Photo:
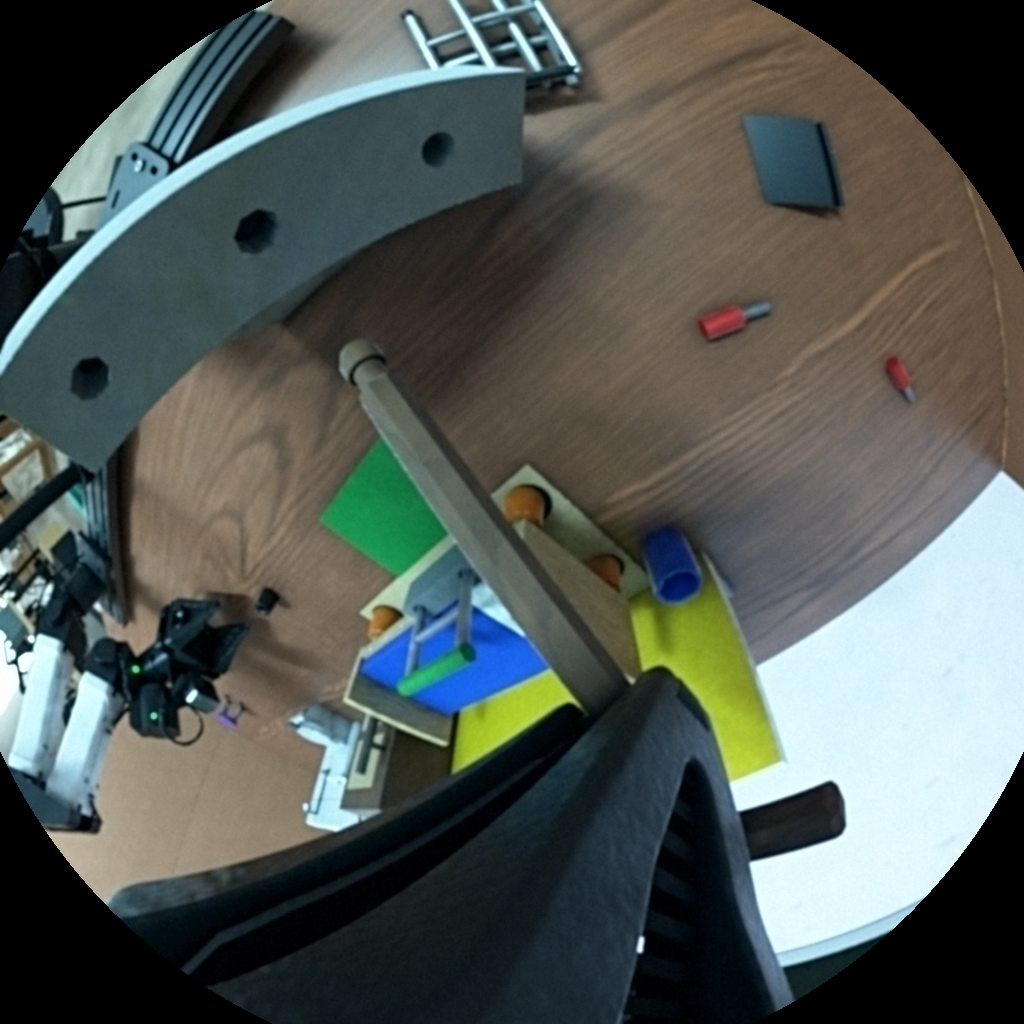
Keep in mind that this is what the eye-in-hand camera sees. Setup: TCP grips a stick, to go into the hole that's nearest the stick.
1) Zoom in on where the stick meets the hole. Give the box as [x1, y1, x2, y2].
[110, 110, 490, 490]
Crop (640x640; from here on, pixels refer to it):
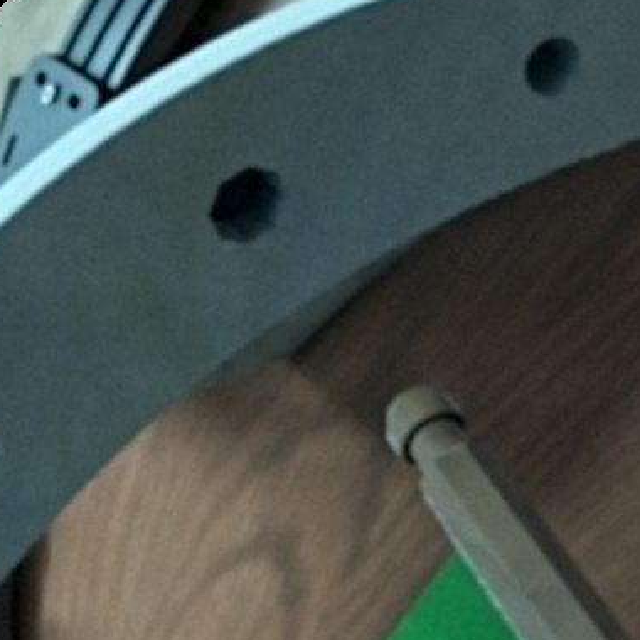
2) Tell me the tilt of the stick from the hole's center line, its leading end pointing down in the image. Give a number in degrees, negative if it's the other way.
-6
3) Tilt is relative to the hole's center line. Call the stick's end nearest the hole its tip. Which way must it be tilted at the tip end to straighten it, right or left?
left
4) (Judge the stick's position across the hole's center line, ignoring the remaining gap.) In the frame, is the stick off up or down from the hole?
down
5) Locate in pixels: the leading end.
(411, 405)
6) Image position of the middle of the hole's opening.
(248, 205)
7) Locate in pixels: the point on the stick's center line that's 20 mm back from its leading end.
(498, 532)
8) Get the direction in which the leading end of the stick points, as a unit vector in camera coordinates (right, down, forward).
[-0.60, -0.79, 0.14]
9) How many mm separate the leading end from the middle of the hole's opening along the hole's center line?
66 mm
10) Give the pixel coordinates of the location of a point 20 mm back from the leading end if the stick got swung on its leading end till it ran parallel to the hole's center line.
(511, 508)
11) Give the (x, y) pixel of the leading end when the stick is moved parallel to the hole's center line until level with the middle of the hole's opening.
(249, 240)
